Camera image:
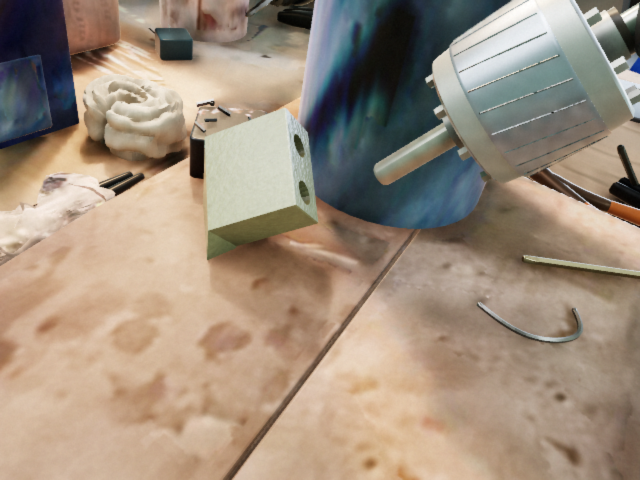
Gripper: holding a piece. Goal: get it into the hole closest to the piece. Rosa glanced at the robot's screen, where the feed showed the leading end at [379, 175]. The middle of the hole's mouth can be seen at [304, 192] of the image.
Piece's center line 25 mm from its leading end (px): [445, 136]
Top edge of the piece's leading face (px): [374, 165]
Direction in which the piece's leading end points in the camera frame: [-0.75, 0.42, 0.52]
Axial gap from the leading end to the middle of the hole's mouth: 28 mm
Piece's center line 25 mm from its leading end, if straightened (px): [455, 153]
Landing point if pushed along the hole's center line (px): [302, 198]

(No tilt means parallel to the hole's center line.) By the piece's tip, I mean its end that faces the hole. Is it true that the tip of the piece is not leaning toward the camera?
Yes

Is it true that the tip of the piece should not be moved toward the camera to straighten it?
No

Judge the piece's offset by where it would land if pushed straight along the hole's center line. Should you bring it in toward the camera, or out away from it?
Out away from it
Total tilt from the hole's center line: 17 degrees
